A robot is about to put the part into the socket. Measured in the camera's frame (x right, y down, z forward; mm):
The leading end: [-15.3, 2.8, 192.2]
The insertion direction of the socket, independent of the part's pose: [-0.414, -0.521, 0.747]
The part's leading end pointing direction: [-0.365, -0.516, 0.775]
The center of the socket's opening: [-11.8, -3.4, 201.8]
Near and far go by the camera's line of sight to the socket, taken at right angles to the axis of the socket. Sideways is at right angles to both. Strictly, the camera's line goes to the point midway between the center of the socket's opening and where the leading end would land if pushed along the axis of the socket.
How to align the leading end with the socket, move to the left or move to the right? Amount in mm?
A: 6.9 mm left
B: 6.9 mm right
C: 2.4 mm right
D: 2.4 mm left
B
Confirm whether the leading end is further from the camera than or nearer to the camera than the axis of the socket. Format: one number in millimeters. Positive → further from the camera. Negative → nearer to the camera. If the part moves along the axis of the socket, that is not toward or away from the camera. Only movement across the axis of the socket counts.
-3.8
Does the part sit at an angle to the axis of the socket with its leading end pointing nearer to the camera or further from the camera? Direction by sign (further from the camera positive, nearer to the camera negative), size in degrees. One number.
2.4
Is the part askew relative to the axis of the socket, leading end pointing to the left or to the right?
Right
